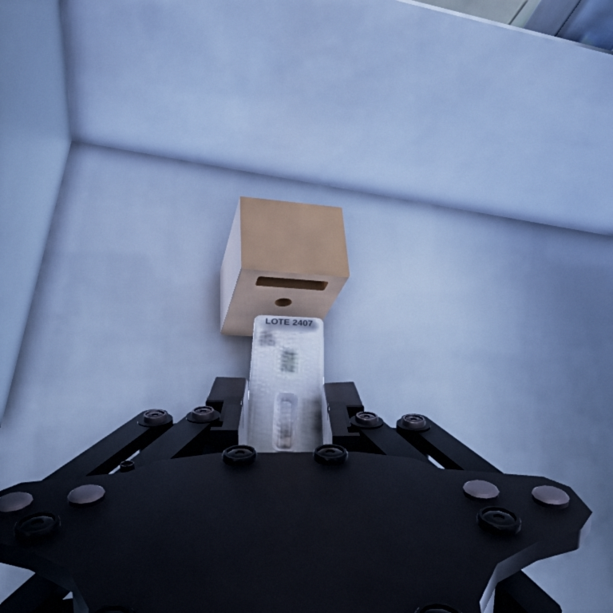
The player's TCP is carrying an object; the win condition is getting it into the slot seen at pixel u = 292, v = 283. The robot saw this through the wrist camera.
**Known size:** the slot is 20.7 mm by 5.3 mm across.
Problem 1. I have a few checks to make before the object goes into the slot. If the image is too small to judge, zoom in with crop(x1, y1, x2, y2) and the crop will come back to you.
crop(140, 200, 460, 520)
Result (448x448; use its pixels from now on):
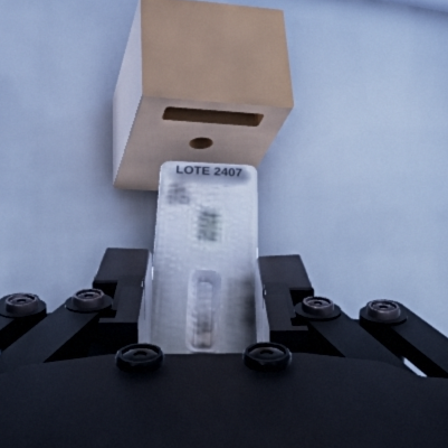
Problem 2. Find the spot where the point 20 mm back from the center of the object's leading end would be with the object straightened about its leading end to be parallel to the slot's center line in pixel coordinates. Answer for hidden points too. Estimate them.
(214, 257)
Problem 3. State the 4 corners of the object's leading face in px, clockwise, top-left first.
(161, 159), (257, 164), (255, 177), (161, 172)
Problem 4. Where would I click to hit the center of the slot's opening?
(213, 116)
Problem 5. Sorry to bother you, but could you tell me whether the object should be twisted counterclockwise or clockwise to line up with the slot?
Clockwise
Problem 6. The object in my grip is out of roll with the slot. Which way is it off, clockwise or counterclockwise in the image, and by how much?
Counterclockwise, by 10°.
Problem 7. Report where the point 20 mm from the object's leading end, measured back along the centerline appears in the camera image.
(205, 250)
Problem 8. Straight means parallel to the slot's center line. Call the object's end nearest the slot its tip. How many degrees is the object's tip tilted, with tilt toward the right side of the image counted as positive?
4°
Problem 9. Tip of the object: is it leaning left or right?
Right.
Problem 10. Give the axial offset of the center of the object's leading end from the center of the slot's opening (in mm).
7.3
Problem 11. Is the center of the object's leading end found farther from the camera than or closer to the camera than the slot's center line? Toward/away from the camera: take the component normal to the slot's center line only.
farther
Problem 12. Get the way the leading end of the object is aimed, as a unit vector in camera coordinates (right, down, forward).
[0.01, -0.79, 0.62]
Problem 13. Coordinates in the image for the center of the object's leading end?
(209, 168)
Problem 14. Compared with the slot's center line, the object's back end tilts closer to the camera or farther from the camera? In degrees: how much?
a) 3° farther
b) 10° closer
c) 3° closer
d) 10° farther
b
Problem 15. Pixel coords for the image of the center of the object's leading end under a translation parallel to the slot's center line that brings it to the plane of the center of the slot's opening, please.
(207, 138)
